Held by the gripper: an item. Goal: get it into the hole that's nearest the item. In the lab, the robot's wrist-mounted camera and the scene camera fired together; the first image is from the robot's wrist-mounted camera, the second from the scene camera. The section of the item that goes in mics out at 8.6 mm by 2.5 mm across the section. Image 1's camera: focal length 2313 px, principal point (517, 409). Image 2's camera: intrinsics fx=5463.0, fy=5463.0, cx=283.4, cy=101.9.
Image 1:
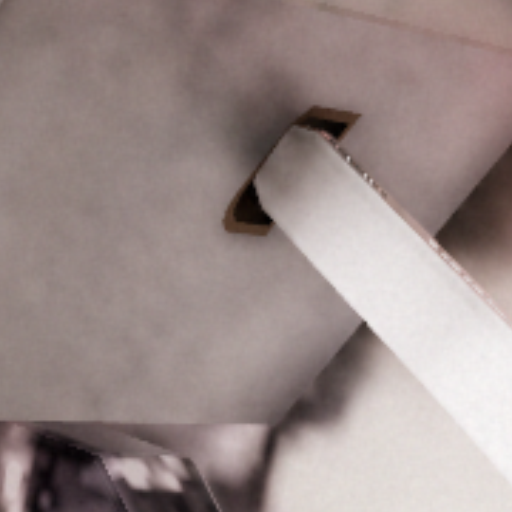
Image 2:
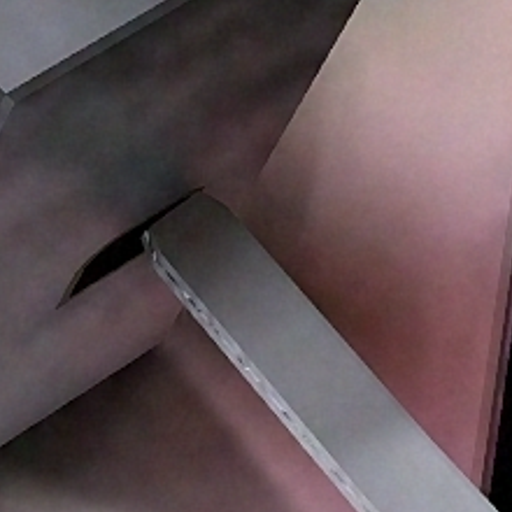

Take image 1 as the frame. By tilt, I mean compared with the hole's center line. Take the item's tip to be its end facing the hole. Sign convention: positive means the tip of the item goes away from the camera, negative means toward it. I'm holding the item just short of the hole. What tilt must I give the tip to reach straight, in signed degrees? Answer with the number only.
5
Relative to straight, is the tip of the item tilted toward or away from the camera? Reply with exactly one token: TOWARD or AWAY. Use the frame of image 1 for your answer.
TOWARD
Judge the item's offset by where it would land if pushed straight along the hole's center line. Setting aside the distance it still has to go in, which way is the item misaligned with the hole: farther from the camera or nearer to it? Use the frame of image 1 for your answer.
Nearer
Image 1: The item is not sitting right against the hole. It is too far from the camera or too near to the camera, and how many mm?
Too near to the camera, by 3.7 mm.
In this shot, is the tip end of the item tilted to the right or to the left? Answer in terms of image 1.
It's tilted to the left.
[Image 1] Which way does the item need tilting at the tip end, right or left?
Right
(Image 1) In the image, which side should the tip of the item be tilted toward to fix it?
Right
